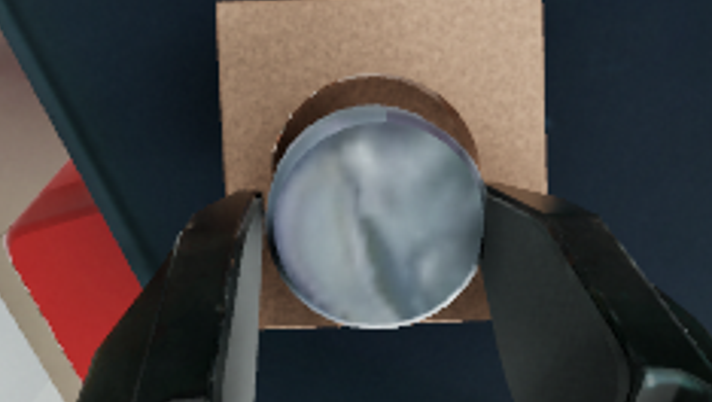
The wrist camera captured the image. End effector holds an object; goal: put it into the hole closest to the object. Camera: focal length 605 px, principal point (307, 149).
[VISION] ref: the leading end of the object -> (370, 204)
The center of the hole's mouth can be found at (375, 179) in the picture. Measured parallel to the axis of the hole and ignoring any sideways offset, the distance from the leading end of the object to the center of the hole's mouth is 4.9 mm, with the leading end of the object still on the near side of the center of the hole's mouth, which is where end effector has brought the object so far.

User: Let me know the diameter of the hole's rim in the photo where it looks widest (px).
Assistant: 213
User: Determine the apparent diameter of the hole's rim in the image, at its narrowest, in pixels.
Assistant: 209
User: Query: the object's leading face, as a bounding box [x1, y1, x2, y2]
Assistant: [271, 105, 471, 299]
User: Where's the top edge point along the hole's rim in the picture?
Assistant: (375, 73)
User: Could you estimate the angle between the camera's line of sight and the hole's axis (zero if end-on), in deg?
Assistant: 9
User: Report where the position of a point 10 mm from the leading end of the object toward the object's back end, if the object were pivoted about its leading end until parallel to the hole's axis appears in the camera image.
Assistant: (376, 213)
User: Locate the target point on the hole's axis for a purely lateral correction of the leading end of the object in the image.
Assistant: (378, 182)
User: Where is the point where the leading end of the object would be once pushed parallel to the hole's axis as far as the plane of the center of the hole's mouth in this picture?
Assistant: (367, 201)
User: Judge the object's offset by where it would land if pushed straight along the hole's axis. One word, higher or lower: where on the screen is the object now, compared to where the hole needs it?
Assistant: lower
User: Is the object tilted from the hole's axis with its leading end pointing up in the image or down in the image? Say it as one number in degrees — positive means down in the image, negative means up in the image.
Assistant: -7
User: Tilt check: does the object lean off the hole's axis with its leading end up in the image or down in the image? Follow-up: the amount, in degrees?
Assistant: 7 degrees up
